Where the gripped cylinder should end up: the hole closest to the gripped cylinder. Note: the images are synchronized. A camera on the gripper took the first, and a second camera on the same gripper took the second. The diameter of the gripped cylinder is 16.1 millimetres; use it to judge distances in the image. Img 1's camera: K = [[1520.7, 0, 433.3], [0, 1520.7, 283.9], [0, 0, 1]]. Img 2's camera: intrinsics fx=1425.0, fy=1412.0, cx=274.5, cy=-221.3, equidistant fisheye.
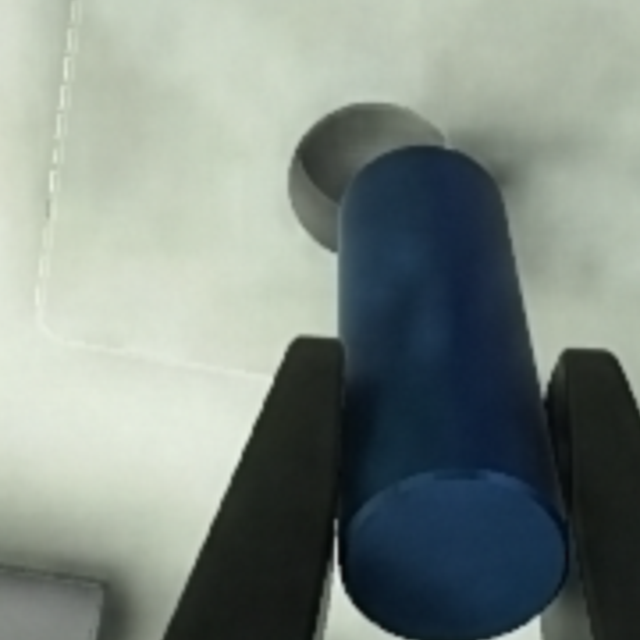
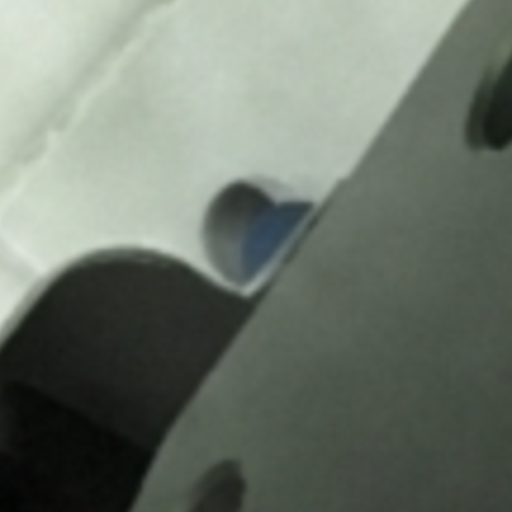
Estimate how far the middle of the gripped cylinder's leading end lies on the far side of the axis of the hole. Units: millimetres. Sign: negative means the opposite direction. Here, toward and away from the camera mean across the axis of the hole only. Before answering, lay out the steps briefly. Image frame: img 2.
Img 2: leading end at (295, 255), hole at (259, 233)
Img 1: leading end at (421, 218), hole at (374, 184)
Let g be the gap along the axis, d the offset away from img 2's camera, and s the offset downward in img 2
s ≈ 3.2 mm
In img 2 it looks 5.0 mm out along the axis: 0.3 g + 0.95 d - 0.02 s = 5.0
In img 1 it looks 3.2 mm out along the axis: 0.35 g - 0.44 d + 0.83 s = 3.2
Solving: g = 5.9 mm, d = 3.5 mm
=> 3.5
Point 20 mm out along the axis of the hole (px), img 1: (373, 264)
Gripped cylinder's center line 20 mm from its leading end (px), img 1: (432, 332)
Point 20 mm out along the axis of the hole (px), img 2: (305, 232)
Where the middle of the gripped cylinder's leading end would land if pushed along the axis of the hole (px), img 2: (282, 255)
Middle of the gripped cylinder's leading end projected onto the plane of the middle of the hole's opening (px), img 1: (420, 196)
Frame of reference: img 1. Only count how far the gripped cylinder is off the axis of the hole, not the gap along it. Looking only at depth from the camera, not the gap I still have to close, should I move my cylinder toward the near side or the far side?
Toward the near side.
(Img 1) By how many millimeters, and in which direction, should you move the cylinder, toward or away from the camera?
1.4 mm toward the camera
